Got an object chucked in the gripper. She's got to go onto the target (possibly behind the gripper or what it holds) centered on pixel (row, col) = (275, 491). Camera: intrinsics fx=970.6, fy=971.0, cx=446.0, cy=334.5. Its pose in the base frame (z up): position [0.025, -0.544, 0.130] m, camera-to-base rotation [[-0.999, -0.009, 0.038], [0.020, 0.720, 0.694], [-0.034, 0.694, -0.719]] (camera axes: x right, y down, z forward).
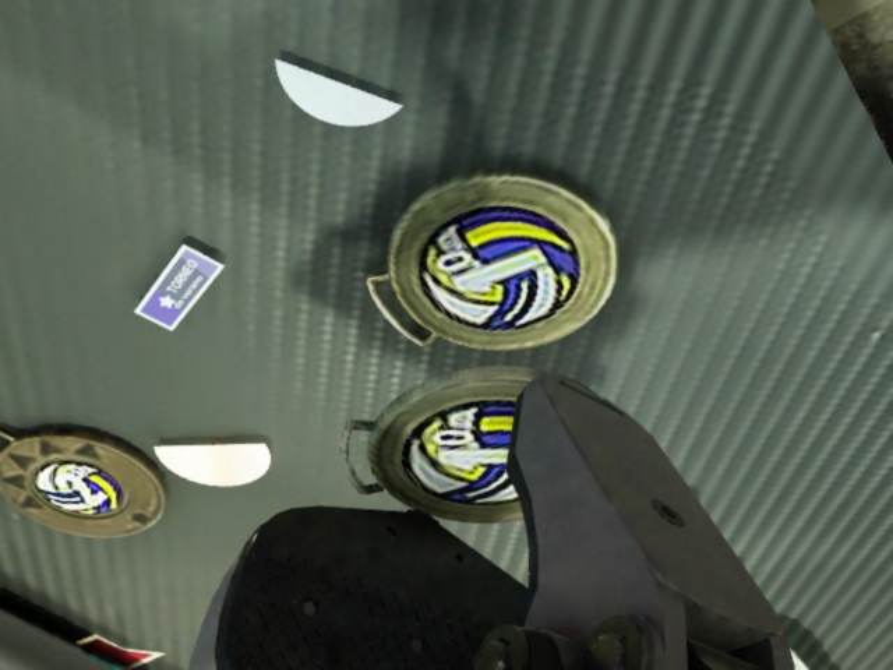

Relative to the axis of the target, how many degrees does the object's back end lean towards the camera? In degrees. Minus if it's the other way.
-3
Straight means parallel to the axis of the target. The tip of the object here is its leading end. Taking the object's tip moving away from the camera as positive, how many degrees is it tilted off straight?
-3°
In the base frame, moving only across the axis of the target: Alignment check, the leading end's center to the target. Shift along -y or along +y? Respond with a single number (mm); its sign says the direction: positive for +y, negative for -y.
-10
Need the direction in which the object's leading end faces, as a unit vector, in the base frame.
[0.06, -0.06, -1.00]
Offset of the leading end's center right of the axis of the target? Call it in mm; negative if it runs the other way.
-2
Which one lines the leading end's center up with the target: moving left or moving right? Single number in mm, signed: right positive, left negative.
+2
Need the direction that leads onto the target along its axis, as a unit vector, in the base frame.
[0.00, 0.00, -1.00]
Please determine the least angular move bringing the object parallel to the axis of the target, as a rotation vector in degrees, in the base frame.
[3, 3, 0]
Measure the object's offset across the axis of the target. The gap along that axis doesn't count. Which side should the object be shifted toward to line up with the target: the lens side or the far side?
the lens side
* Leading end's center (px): (479, 446)
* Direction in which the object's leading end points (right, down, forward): [-0.03, -0.73, 0.68]
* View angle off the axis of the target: 40°
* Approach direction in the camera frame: [0.03, -0.69, 0.72]
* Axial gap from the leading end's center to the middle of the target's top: 30 mm
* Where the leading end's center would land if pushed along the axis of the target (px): (481, 318)
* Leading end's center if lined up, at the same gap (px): (491, 403)
